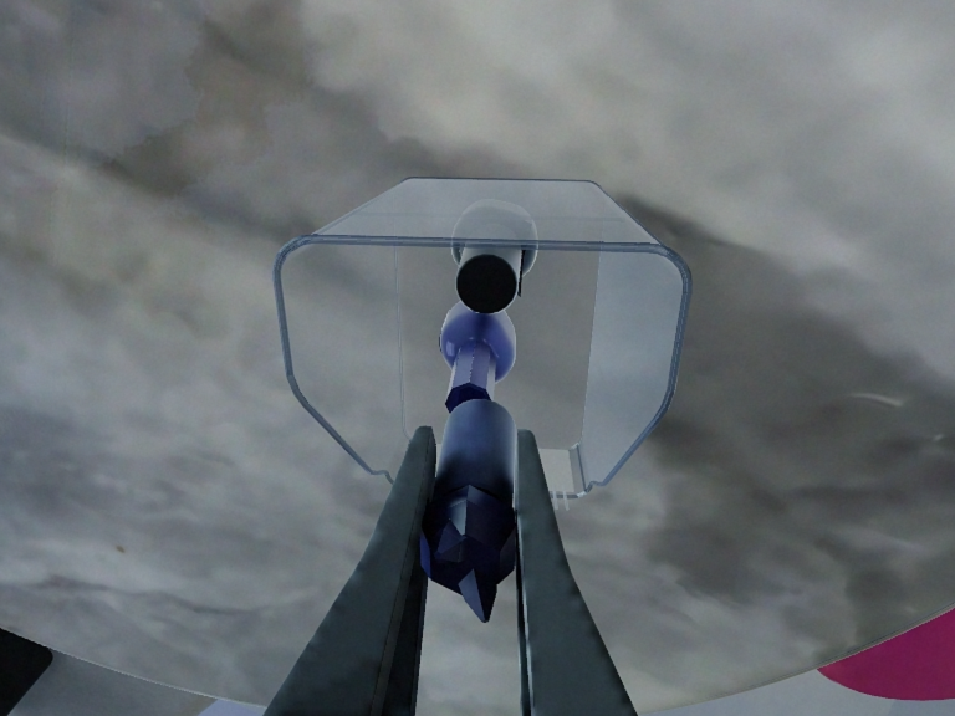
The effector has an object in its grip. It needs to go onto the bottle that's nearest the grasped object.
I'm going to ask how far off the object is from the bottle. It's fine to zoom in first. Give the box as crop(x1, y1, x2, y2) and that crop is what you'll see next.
crop(410, 330, 690, 610)
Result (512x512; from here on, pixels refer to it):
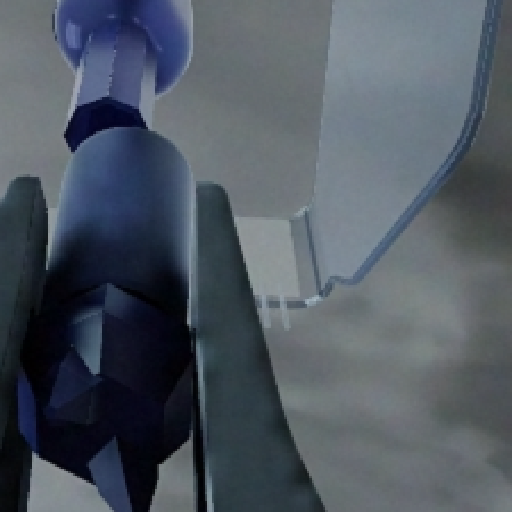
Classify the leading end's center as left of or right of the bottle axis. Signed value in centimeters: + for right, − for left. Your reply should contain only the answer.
0.48
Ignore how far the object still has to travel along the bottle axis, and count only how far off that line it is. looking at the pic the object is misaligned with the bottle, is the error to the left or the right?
to the right
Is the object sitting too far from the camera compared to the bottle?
No
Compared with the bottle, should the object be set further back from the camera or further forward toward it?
Further back
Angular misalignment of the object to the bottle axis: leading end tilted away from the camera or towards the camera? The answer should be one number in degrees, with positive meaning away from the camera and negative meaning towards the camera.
1
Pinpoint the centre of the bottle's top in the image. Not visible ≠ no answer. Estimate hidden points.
x=107, y=136
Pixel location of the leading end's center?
x=128, y=183
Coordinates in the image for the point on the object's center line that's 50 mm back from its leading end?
x=103, y=400
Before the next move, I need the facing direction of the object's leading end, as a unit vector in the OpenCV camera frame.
[0.06, -0.37, 0.93]
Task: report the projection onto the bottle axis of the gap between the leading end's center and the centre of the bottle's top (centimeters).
2.35 cm
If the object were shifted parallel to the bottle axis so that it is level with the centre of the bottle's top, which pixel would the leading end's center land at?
x=137, y=116
